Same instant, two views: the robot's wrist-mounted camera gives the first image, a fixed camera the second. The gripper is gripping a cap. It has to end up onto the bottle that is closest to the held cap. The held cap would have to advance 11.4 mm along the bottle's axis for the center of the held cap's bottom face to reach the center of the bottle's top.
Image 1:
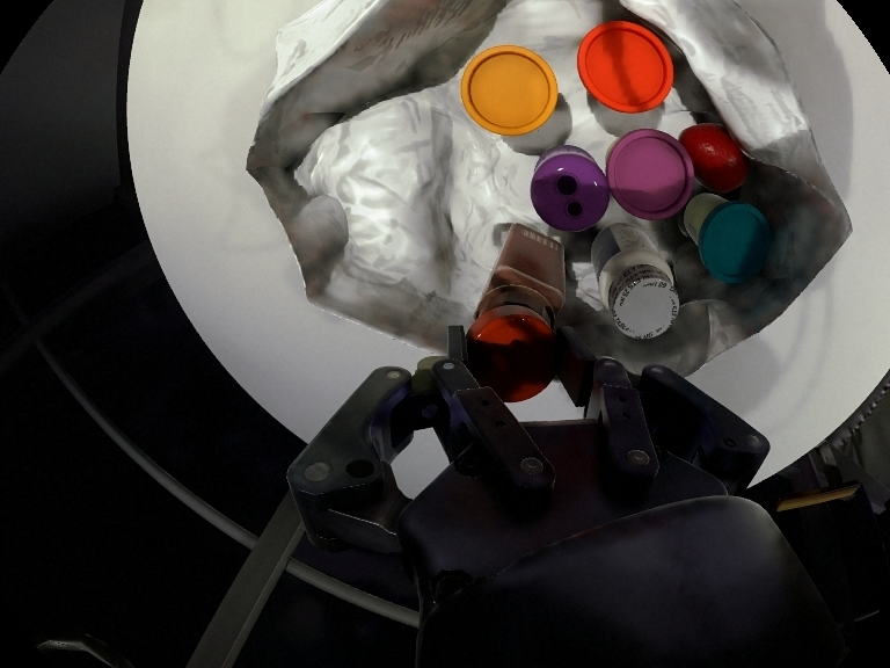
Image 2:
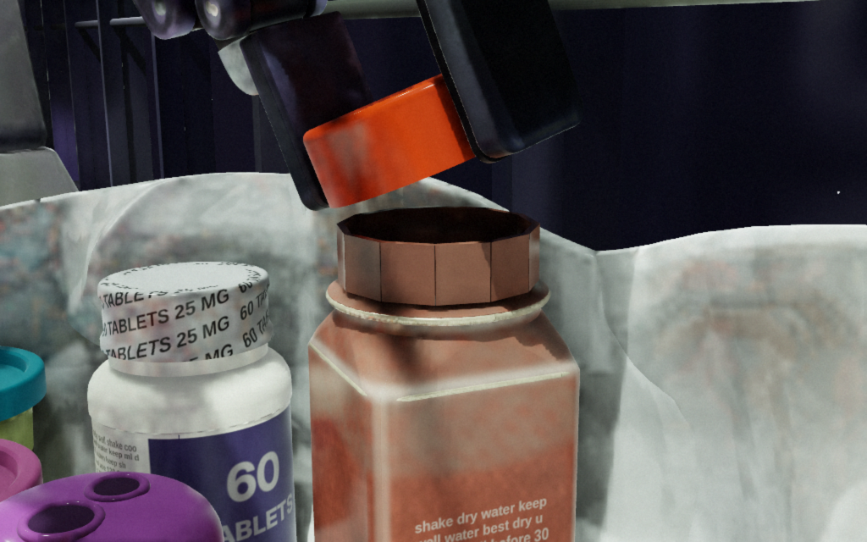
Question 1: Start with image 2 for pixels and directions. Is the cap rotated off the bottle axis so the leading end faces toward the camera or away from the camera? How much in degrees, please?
Toward, 1°
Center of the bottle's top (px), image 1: (512, 334)
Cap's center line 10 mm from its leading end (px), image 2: (418, 111)
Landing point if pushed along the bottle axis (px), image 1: (512, 335)
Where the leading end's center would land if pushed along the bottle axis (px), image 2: (439, 222)
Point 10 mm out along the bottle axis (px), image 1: (509, 346)
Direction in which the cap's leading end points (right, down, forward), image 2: [0.39, 0.90, 0.19]
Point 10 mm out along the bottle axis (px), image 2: (437, 169)
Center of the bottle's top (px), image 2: (438, 222)
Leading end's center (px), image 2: (439, 161)
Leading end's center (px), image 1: (508, 349)

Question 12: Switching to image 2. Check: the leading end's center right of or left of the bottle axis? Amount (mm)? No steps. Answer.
0 mm
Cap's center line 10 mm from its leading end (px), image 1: (512, 357)
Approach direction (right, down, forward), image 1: [0.28, -0.56, 0.78]

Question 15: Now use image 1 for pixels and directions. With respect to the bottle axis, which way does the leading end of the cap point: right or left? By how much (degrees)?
Left, 15°

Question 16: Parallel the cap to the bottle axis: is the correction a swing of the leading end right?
Yes
